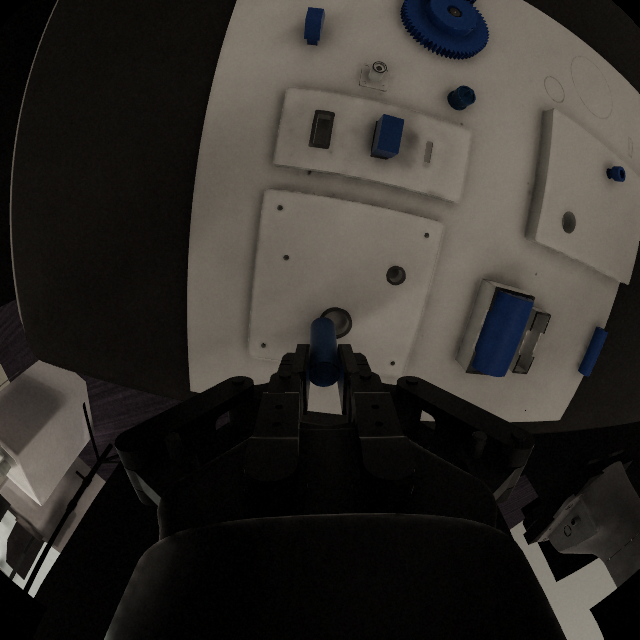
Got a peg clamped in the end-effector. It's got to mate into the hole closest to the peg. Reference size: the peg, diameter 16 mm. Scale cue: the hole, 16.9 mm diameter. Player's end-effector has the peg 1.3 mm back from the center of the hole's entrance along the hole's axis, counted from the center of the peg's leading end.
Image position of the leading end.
(322, 327)

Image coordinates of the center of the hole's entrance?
(335, 323)

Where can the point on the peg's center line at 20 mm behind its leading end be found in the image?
(323, 344)

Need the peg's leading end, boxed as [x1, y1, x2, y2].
[310, 316, 335, 338]

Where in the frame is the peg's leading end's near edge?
(321, 316)

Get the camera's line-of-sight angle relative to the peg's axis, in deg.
28

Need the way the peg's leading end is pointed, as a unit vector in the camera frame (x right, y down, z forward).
[0.00, -0.45, 0.89]

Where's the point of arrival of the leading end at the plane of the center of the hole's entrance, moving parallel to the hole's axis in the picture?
(322, 327)

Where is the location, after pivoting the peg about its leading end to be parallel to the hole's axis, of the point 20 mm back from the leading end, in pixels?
(323, 341)

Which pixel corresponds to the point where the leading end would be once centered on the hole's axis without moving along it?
(335, 324)

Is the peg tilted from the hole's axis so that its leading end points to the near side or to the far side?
near side

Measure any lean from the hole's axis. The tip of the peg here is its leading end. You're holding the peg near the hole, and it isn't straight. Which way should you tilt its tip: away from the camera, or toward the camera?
away

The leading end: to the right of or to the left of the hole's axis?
left

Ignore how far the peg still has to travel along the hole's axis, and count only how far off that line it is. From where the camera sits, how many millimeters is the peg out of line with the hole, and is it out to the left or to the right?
8.4 mm, to the left

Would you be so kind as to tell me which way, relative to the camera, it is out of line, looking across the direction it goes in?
Away from the camera

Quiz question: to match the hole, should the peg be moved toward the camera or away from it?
Toward it
